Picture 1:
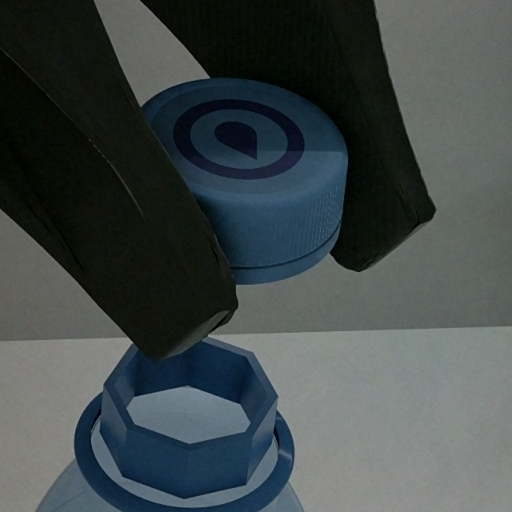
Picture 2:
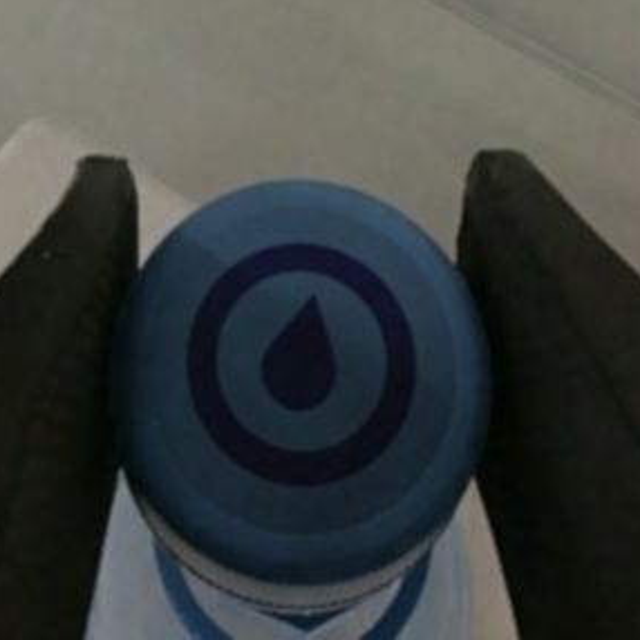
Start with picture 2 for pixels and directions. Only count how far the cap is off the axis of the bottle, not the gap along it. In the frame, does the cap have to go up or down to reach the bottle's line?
It has to go down in the frame.
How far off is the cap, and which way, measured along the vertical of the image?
0.9 mm toward the top
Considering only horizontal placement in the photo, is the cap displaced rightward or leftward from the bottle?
It's displaced leftward.
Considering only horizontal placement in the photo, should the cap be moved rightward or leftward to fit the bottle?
It should be moved rightward.
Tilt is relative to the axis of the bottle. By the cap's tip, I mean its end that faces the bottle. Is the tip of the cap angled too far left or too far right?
Too far right
